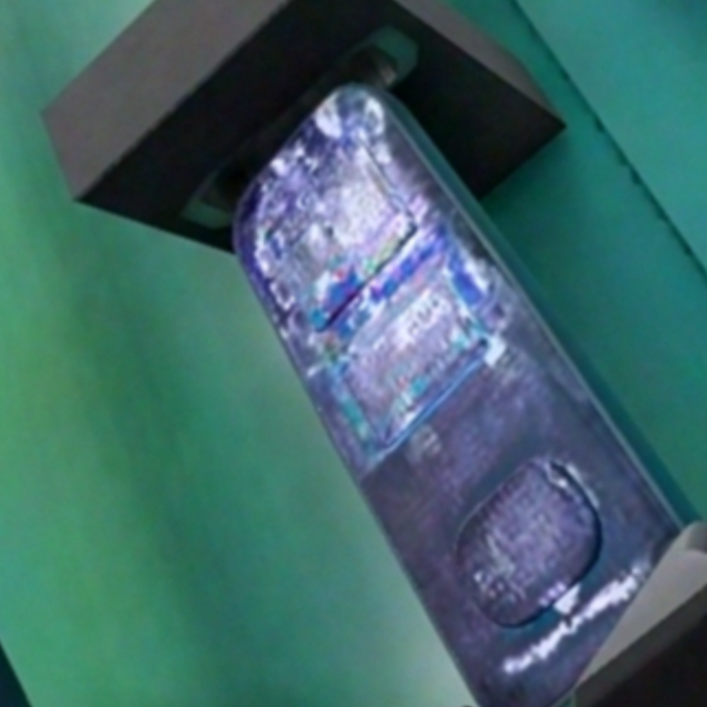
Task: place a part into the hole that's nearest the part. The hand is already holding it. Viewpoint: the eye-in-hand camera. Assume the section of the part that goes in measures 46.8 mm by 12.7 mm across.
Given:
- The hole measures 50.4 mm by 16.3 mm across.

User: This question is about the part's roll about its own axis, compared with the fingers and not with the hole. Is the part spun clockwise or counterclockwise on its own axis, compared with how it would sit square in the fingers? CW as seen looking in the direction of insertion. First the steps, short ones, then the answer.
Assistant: Across its leading end, its midline runs from [247, 205] to [350, 86]
Square in the fingers, that would run from [241, 203] to [355, 88]
So it's rolled about 6° counterclockwise
=> Counterclockwise
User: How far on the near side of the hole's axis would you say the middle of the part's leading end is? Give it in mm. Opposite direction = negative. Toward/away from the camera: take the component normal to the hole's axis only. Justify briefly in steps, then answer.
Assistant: Leading end at [297, 146], hole at [299, 132]
Gap along the axis ≈ 2.7 mm
Pushed straight in, it lands at [292, 137]
Its miss has a component of 1.1 px to the far side
Scale that way ≈ 2.89 px/mm
Offset = 1.1 / 2.89 = 0.4 mm
=> -0.4
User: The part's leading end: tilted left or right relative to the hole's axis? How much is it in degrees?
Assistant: Left, 3°
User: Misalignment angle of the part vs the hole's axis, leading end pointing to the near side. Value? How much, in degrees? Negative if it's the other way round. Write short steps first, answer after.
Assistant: Leading end at [297, 146]
50 mm back along its center line: [412, 331]
If it were straight, that would be at [401, 342]
The difference has a component of 3.1 px to the near side
At about 2.39 px/mm, that's 3.1 / 2.39 = 1.3 mm
Its back end leans asin(1.3 / 50) = 1° that way, so its leading end points to the far side
=> -1
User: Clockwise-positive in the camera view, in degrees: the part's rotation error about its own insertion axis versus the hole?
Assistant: -7°
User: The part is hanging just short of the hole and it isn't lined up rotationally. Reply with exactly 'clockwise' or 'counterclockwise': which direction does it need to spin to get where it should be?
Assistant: clockwise
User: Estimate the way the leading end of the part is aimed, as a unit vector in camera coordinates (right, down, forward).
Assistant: [-0.49, -0.67, 0.56]
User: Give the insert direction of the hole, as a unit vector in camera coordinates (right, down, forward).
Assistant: [-0.45, -0.71, 0.55]
